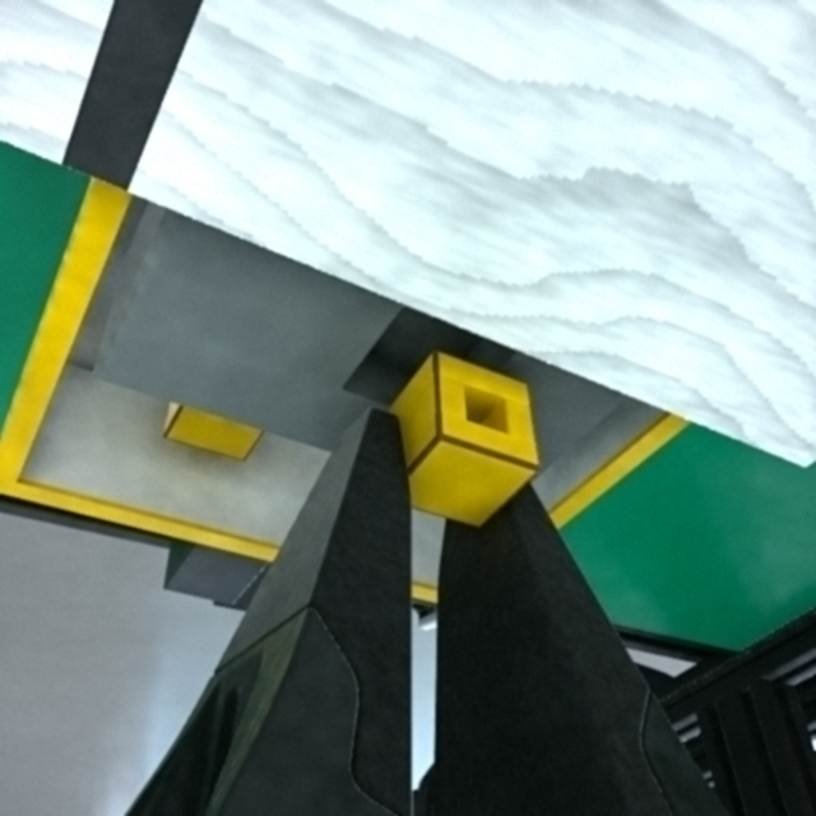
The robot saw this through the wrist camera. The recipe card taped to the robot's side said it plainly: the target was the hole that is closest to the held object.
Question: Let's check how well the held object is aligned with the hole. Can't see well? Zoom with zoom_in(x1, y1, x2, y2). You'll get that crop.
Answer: zoom_in(280, 210, 680, 610)
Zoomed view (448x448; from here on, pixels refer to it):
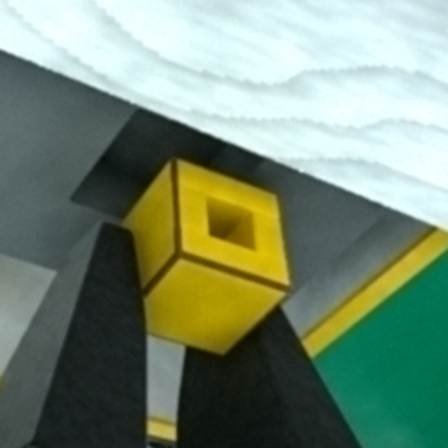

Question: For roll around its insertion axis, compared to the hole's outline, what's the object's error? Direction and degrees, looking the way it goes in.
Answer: Counterclockwise 2°

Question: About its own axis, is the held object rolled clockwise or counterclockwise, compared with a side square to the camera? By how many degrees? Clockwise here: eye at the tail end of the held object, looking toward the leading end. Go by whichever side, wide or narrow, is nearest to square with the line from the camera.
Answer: Clockwise, 33 deg

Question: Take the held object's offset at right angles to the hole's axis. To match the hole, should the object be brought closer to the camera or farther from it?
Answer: Closer

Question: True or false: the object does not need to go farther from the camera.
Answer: True

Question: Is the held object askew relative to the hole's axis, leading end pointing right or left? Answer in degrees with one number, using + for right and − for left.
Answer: 1

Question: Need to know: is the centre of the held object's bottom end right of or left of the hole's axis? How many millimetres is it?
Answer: Right, 3.3 mm

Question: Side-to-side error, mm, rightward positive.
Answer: 3.3 mm

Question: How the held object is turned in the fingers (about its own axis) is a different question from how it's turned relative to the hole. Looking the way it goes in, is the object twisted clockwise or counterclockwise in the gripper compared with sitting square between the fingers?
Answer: It's twisted counterclockwise in the gripper.

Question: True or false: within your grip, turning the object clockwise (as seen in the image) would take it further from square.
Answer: False
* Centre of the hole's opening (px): [164, 179]
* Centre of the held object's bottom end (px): [196, 211]
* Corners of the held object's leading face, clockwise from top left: [172, 153], [280, 193], [216, 262], [115, 229]
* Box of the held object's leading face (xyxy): [115, 153, 280, 262]
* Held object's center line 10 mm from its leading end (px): [200, 279]
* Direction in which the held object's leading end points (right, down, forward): [-0.02, -0.75, 0.66]

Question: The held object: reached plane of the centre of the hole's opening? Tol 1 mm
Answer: No
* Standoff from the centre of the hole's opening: 3.8 mm
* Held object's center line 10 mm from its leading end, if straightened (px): [202, 280]
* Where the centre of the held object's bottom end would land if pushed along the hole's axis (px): [193, 187]
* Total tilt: 1 deg
